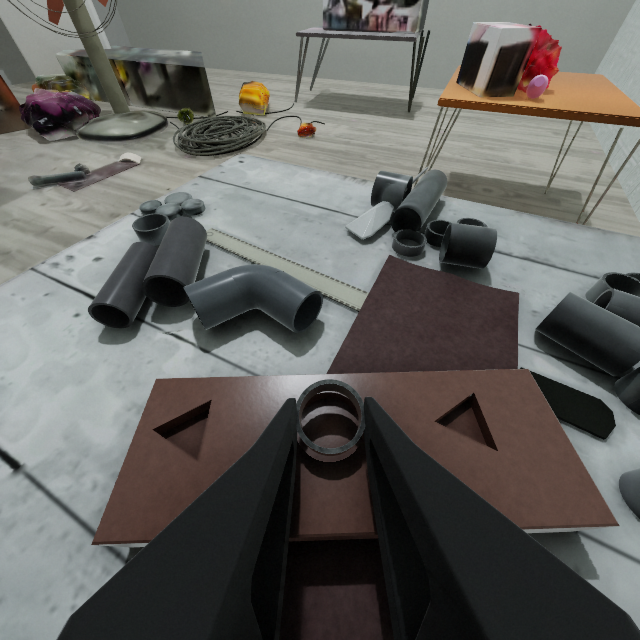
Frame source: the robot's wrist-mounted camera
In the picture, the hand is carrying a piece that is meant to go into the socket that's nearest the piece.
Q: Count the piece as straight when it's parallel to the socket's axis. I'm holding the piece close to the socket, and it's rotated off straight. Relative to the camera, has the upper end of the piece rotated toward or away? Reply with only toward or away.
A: toward
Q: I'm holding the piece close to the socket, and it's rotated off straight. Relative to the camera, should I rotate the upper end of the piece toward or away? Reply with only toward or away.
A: away
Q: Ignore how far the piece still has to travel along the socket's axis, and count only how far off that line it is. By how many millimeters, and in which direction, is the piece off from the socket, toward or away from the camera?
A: 1.0 mm away from the camera
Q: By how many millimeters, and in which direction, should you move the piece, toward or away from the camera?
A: 1.0 mm toward the camera
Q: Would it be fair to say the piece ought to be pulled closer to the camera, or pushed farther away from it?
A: pulled
